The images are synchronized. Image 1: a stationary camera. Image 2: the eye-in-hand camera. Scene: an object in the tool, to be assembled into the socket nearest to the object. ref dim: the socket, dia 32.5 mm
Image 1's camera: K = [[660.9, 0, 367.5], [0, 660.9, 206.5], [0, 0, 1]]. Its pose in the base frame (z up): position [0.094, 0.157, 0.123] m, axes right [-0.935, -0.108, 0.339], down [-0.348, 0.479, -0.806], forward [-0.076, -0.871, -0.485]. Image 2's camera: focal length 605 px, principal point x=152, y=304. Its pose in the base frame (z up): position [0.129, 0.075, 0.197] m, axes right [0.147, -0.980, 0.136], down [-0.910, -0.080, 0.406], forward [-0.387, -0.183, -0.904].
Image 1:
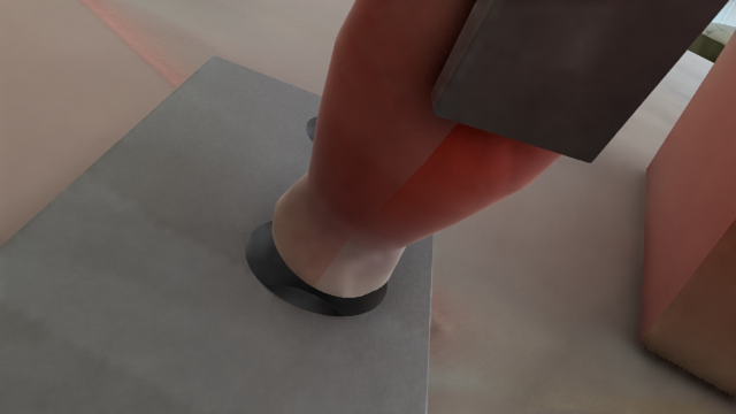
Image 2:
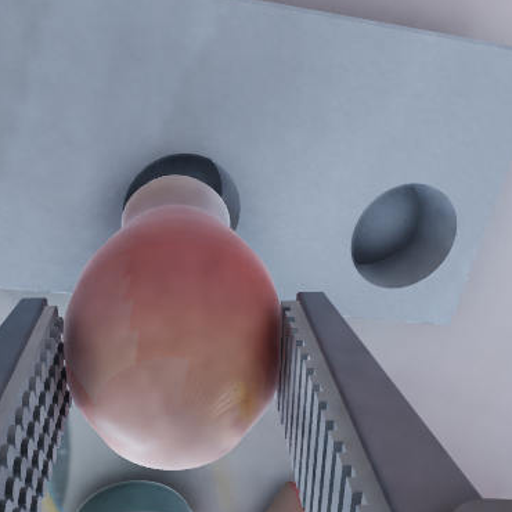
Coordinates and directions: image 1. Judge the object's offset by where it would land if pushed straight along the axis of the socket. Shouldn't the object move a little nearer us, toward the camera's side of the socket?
No
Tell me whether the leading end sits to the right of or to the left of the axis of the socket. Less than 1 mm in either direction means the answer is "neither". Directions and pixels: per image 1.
neither
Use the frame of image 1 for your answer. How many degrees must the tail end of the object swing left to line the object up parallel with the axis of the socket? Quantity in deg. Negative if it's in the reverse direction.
12
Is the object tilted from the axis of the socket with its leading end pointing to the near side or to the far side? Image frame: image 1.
Far side
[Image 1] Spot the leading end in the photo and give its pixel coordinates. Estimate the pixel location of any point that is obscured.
x=329, y=245
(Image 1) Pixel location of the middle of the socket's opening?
x=318, y=263
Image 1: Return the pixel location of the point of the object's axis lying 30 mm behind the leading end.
x=406, y=145
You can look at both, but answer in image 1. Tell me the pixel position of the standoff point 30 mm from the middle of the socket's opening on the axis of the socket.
x=364, y=146
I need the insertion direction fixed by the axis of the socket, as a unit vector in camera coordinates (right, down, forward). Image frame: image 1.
[-0.34, 0.81, 0.49]
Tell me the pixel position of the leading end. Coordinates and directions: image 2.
x=175, y=221
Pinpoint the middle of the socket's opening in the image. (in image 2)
x=182, y=213
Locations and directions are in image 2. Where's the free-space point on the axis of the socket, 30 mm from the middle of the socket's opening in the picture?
x=205, y=248
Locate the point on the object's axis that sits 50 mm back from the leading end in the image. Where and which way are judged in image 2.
x=174, y=339
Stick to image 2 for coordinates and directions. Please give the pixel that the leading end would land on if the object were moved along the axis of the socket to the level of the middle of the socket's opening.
x=170, y=214
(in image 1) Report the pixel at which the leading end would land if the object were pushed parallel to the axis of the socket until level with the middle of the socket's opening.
x=318, y=272
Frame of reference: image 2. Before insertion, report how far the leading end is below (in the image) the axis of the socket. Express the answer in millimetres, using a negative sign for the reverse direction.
0.1
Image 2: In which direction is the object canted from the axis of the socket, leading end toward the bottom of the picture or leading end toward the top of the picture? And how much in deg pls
Up, 10°
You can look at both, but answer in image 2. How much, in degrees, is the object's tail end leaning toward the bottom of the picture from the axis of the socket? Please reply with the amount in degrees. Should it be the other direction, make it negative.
10
